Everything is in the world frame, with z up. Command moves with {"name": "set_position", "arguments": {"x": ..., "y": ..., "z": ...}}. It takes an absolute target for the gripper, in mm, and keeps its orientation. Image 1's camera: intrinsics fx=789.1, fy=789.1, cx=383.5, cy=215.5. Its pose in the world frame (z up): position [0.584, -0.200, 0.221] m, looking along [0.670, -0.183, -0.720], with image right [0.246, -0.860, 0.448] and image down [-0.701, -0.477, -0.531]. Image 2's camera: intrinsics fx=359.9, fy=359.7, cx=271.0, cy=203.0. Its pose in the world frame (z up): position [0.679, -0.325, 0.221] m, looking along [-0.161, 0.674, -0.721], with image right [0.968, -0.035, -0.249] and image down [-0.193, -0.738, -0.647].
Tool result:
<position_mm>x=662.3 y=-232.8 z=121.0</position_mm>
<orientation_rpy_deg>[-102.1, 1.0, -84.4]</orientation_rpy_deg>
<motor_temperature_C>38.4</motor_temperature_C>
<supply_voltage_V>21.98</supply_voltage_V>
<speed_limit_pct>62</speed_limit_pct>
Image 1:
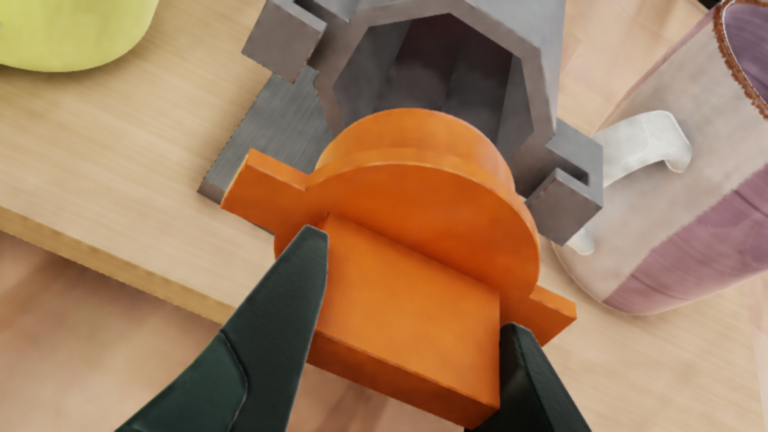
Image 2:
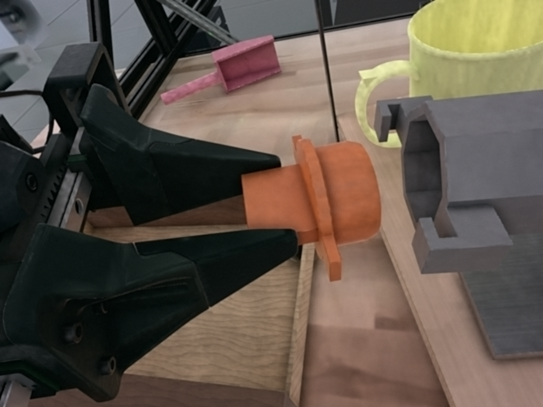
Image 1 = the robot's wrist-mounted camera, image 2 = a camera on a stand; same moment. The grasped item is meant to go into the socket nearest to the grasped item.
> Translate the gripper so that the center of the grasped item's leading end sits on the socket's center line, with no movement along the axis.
{"name": "set_position", "arguments": {"x": 663.0, "y": -230.4, "z": 125.1}}
